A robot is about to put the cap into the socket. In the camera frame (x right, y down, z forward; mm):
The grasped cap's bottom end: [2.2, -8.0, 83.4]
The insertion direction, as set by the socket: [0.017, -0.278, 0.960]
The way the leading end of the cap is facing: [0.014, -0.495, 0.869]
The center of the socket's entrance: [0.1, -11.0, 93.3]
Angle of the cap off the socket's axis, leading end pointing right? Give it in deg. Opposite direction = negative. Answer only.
0
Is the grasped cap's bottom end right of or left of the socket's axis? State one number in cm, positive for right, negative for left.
+0.23
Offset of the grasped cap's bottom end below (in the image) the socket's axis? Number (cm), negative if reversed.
+0.01
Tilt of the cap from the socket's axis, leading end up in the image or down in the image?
up
